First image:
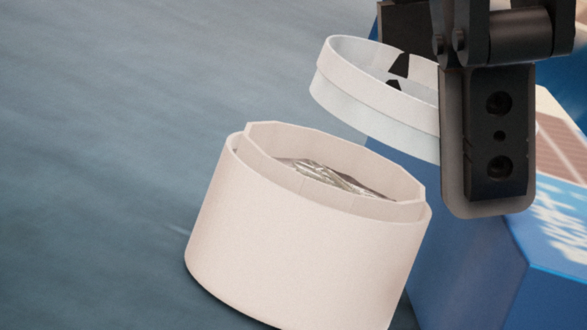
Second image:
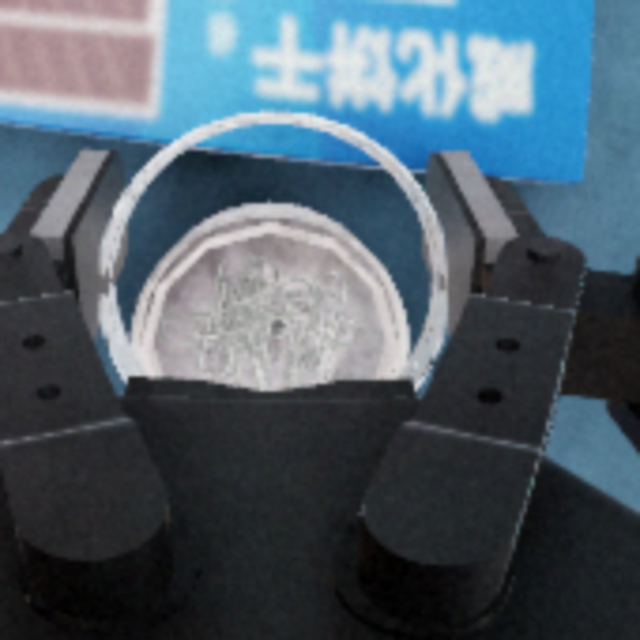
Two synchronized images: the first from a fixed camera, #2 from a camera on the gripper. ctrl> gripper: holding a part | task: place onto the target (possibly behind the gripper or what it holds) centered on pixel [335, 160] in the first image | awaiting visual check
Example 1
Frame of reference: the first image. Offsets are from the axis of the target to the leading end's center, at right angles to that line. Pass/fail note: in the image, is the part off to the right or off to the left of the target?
Off to the right

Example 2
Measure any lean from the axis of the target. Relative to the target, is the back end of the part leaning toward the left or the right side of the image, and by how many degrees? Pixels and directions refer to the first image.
Toward the right side, 2 degrees

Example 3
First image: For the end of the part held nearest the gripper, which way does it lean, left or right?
right

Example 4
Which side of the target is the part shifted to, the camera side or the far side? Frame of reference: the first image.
The far side, 4.6 mm.

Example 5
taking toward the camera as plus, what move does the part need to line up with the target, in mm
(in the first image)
+4.6 mm

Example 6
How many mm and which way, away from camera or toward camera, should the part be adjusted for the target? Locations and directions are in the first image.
4.6 mm toward the camera.
